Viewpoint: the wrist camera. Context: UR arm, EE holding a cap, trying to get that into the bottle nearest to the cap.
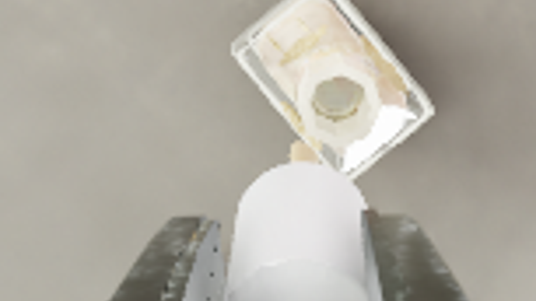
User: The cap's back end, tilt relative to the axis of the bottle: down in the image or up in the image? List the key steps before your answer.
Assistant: Leading end at [305, 150]
30 mm back along its center line: [302, 234]
If it were straight, that would be at [306, 192]
The difference has a component of 42.5 px down in the image
At about 8.85 px/mm, that's 42.5 / 8.85 = 4.8 mm
Its back end leans asin(4.8 / 30) = 9° that way, so its leading end points up in the image
Final answer: Down
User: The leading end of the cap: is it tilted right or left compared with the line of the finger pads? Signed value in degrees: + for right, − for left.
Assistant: 0
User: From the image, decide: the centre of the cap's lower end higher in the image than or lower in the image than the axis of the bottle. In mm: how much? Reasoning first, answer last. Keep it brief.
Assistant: Leading end at [305, 150], bottle at [339, 106]
Gap along the axis ≈ 0.9 mm
Pushed straight in, it lands at [305, 149]
Its miss has a component of 42.7 px down in the image
Scale that way ≈ 7.51 px/mm
Offset = 42.7 / 7.51 = 5.7 mm
Final answer: 5.7 mm lower
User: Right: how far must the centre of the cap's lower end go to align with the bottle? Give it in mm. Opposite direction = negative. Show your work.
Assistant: Leading end at [305, 150], bottle at [339, 106]
Gap along the axis ≈ 0.9 mm
Pushed straight in, it lands at [305, 149]
Its miss has a component of 34.2 px left
Scale that way ≈ 7.59 px/mm
Offset = 34.2 / 7.59 = 4.5 mm
Final answer: +4.5
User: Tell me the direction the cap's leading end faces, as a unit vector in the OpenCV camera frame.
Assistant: [-0.01, -0.31, 0.95]
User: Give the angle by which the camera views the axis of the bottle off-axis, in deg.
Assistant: 7
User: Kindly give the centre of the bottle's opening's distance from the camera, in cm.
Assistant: 18.4 cm
